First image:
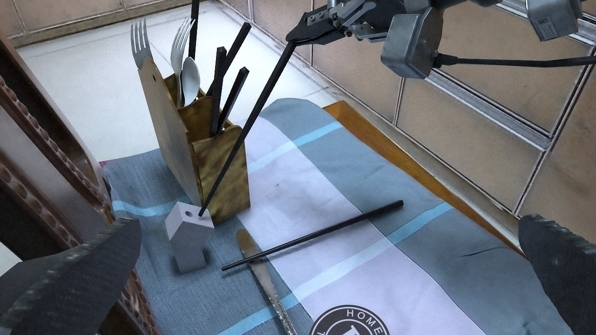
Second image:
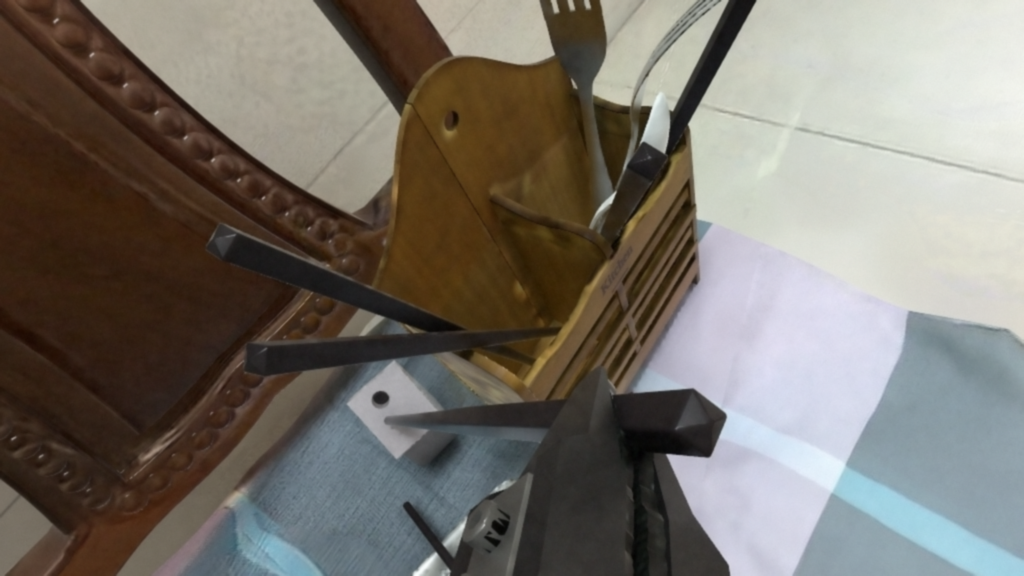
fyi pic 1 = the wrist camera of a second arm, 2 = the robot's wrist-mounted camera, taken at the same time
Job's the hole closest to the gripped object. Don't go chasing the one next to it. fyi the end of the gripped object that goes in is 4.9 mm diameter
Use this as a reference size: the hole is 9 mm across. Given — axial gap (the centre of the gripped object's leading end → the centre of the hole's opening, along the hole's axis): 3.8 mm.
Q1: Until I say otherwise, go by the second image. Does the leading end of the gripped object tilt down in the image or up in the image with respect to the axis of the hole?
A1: down
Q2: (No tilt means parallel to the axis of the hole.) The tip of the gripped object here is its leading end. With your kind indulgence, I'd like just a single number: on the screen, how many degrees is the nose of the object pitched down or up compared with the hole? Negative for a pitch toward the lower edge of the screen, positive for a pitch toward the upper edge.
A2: -7.0°
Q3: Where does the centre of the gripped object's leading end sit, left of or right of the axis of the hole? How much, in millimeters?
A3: right, 4 mm
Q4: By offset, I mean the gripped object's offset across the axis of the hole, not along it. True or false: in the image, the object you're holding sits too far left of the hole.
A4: False
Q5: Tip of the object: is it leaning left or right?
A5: Left.
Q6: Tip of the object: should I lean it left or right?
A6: Right.
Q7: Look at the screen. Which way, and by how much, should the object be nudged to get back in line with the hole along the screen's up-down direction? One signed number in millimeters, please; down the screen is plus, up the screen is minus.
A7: -10 mm
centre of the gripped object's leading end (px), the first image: [199, 215]
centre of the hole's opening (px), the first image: [188, 214]
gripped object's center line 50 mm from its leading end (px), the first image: [220, 176]
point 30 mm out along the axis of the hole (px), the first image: [202, 193]
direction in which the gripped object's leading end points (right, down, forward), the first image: [-0.49, 0.86, 0.17]
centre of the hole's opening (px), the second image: [380, 399]
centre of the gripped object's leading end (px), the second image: [388, 420]
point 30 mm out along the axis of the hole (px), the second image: [379, 406]
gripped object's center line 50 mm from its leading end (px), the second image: [407, 420]
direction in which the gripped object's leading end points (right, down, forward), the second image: [-0.37, 0.21, 0.91]
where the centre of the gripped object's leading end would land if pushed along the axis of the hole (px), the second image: [388, 419]
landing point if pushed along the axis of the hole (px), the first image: [197, 218]
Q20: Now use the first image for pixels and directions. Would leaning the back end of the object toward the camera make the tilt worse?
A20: No
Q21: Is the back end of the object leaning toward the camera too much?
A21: No
